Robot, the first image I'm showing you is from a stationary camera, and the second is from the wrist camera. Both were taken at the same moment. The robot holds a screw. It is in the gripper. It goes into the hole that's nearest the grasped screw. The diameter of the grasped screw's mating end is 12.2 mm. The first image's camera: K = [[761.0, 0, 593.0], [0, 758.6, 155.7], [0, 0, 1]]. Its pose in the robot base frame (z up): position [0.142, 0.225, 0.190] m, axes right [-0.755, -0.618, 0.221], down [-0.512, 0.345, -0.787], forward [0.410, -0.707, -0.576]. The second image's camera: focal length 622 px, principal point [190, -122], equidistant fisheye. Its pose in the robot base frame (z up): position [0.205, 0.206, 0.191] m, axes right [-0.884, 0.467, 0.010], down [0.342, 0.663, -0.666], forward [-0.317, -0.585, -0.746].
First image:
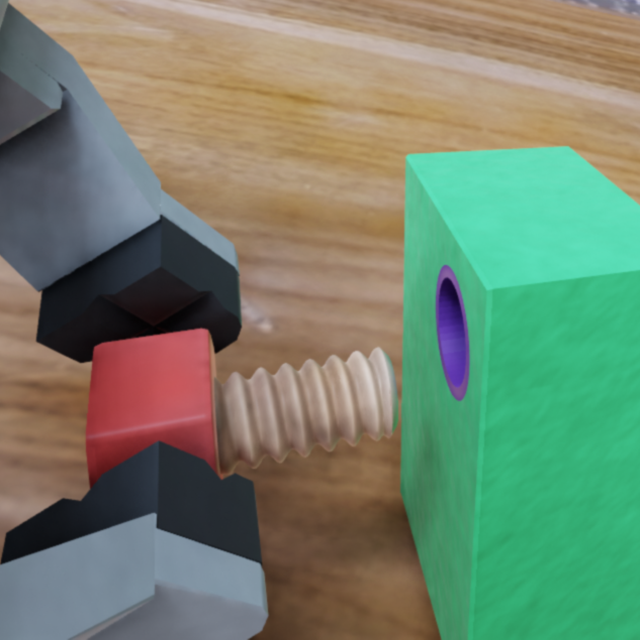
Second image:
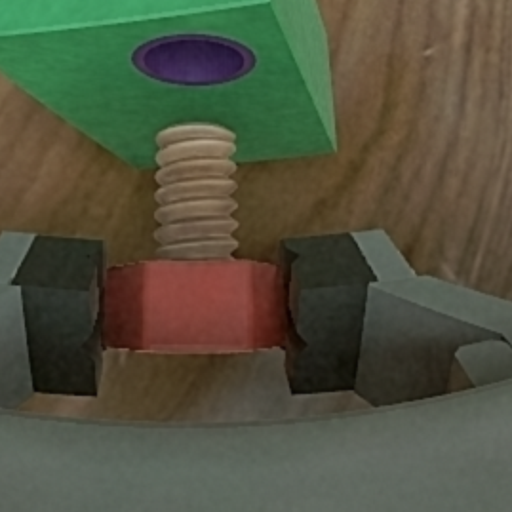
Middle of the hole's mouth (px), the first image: [451, 331]
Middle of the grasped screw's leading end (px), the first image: [390, 390]
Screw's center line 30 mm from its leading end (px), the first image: [138, 440]
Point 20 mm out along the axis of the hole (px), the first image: [291, 355]
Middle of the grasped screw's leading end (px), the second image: [195, 132]
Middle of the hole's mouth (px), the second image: [193, 62]
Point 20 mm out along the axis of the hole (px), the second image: [190, 196]
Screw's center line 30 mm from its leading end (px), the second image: [196, 326]
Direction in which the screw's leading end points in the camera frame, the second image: [0.00, -0.75, 0.67]
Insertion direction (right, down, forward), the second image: [0.02, -0.75, 0.67]
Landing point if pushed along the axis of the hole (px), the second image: [196, 88]
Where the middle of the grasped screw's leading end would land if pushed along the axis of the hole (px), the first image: [444, 381]
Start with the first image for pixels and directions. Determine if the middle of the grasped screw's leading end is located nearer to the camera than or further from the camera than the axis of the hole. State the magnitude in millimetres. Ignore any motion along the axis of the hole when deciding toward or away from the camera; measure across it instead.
Further, 8 mm
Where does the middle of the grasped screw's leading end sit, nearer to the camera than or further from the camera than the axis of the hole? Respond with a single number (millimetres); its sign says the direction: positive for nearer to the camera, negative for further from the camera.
-8
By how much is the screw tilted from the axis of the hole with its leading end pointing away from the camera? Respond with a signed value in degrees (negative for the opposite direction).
1
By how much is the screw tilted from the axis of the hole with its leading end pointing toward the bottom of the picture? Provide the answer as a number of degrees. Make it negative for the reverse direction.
-1
